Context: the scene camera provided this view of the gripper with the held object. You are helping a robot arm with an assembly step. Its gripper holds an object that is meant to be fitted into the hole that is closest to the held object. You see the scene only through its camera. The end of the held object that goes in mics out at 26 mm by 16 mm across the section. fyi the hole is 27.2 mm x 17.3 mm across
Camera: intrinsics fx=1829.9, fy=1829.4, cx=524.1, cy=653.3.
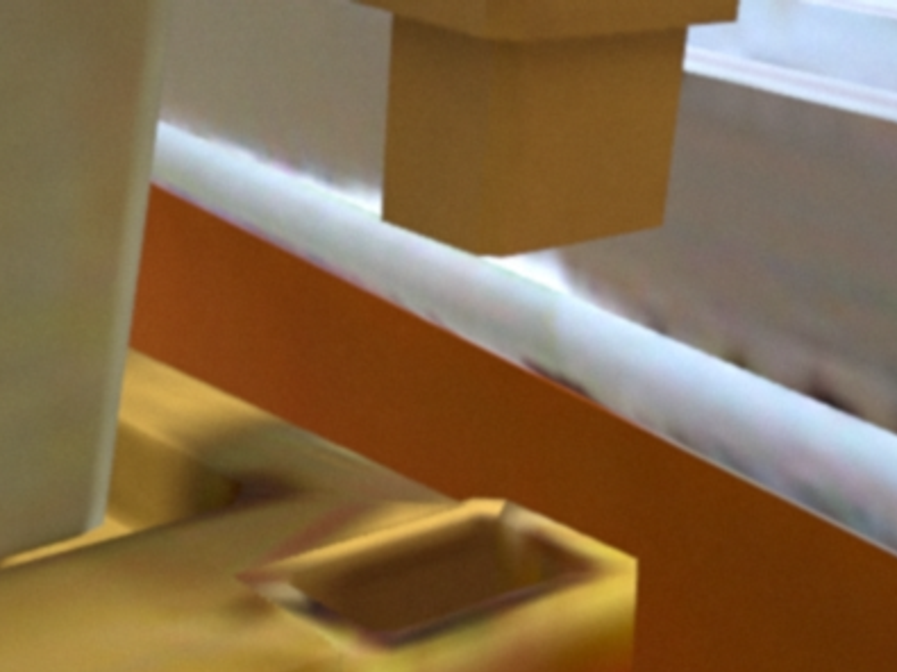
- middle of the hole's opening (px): [436, 571]
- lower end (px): [525, 220]
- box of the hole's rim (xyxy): [275, 514, 593, 637]
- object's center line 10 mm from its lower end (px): [535, 115]
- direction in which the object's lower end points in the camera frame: [-0.09, 0.88, 0.47]
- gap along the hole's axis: 34 mm
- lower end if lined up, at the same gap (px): [435, 237]
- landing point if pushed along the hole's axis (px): [518, 545]
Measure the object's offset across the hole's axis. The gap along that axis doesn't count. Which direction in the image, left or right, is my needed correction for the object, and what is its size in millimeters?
Left, 8 mm
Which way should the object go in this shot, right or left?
It should go left.
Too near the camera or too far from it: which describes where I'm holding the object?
Too far from it.
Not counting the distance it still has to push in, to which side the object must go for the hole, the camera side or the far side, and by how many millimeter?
To the camera side, 7 mm.
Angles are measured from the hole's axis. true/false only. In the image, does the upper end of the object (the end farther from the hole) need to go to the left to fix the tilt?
true
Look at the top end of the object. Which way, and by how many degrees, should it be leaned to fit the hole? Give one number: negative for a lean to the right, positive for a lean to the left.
+4°
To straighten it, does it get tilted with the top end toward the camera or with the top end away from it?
Top away
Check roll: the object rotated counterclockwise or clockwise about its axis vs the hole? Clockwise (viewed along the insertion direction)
counterclockwise
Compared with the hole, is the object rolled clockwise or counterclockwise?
counterclockwise
